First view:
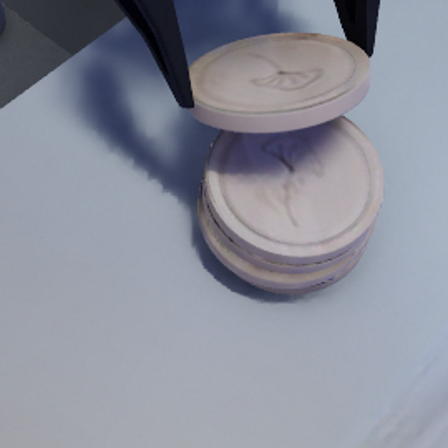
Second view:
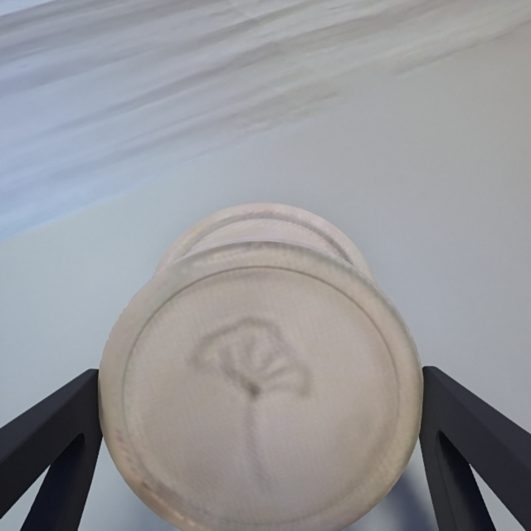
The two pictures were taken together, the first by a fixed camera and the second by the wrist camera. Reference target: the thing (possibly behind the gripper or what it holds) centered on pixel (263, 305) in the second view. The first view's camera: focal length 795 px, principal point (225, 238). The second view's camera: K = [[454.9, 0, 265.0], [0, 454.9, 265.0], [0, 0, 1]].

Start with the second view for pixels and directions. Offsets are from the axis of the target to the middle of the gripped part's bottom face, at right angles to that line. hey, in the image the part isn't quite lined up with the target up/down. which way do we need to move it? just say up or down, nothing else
up

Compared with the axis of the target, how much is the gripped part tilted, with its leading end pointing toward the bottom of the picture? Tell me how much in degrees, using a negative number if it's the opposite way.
-30

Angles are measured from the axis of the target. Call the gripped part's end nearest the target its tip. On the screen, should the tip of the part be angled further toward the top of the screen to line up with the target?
No

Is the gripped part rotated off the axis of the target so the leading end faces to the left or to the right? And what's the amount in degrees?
Right, 1 deg
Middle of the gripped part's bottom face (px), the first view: (276, 88)
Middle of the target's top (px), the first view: (295, 174)
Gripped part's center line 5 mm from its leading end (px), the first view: (275, 77)
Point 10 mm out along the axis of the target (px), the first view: (298, 162)
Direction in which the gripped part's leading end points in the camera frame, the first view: [0.13, 0.80, 0.59]
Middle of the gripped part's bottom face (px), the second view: (260, 389)
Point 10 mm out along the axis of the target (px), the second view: (263, 296)
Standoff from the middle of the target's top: 24 mm
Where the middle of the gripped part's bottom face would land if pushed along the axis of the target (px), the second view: (260, 398)
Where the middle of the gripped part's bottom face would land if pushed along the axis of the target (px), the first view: (270, 120)
